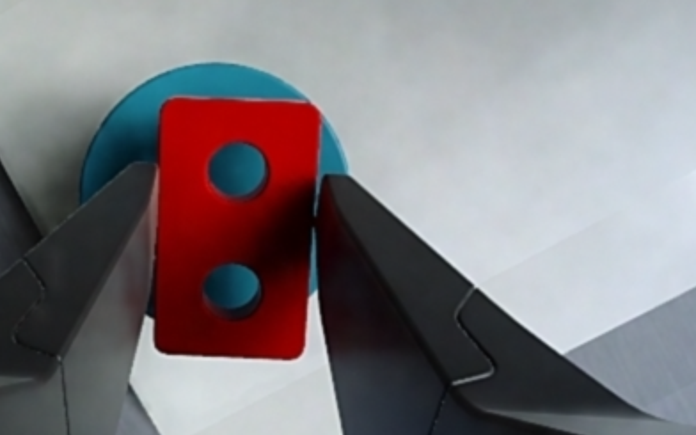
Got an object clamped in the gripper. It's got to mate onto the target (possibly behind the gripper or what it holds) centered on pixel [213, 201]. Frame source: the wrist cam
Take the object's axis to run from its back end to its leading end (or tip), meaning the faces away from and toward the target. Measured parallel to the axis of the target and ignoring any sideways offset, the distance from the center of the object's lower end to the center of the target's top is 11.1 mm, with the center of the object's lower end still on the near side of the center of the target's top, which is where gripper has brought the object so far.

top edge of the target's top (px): (214, 61)
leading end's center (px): (232, 224)
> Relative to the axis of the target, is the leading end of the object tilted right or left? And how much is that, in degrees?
left, 1.9°
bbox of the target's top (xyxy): [78, 61, 352, 335]
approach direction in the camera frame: [0.06, -0.09, 0.99]
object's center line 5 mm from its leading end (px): (233, 231)
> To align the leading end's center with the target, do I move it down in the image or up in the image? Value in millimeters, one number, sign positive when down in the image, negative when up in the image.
-3.0
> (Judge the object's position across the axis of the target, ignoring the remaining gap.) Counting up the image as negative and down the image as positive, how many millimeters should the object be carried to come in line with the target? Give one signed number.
-3.0 mm
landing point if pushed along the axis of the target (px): (232, 217)
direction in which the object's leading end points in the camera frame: [0.03, -0.19, 0.98]
